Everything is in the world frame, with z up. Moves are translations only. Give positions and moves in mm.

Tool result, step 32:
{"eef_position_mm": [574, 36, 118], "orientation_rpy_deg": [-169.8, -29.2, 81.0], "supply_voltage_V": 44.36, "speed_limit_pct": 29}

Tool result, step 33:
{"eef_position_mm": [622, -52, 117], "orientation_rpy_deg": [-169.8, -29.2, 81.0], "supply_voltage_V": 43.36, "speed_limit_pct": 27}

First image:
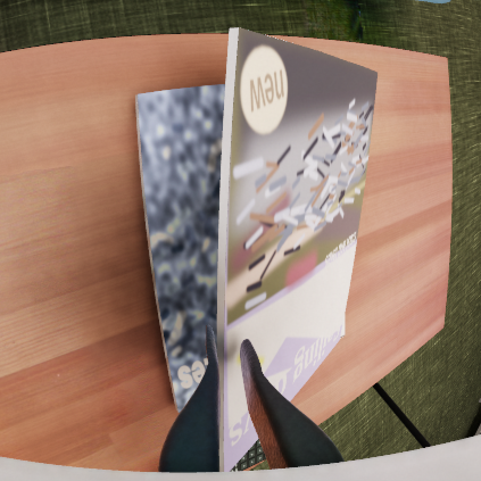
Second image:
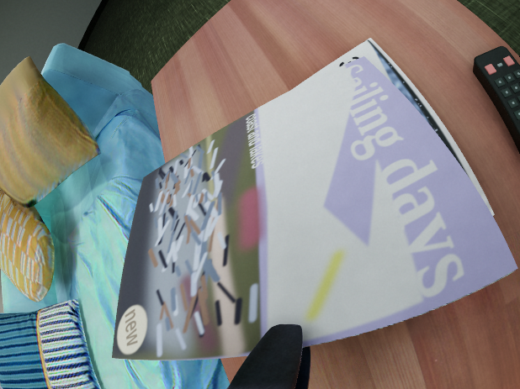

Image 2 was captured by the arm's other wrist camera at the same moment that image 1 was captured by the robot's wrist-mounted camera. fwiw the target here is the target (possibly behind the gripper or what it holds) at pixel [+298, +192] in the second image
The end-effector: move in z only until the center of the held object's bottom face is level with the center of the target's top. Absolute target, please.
[622, -52, 41]
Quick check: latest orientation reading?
[-169.8, -29.2, 81.0]
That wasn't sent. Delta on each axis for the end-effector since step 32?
[48, -88, -1]
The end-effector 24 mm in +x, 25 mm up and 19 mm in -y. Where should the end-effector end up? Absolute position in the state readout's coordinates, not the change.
[646, -71, 142]
